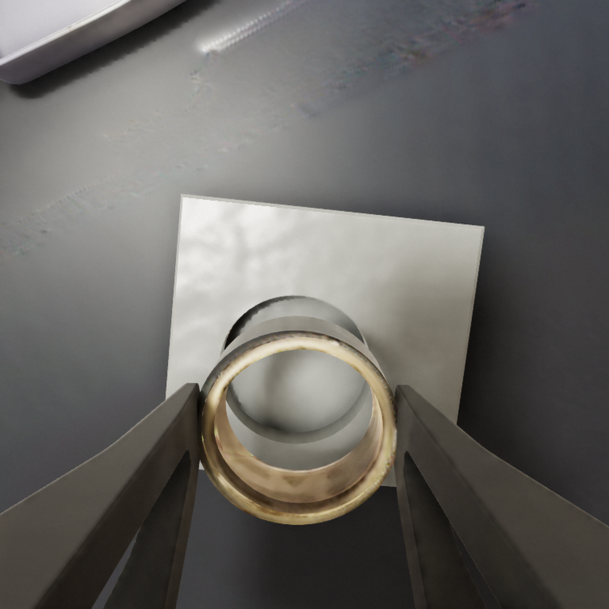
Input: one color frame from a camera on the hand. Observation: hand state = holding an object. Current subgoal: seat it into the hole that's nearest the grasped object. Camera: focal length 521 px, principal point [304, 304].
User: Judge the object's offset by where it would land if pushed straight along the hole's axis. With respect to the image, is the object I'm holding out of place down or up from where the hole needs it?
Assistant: down

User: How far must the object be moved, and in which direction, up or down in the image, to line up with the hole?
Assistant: 1 mm up

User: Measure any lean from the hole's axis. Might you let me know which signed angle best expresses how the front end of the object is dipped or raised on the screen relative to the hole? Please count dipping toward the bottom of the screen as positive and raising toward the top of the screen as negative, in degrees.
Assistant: -2.6°
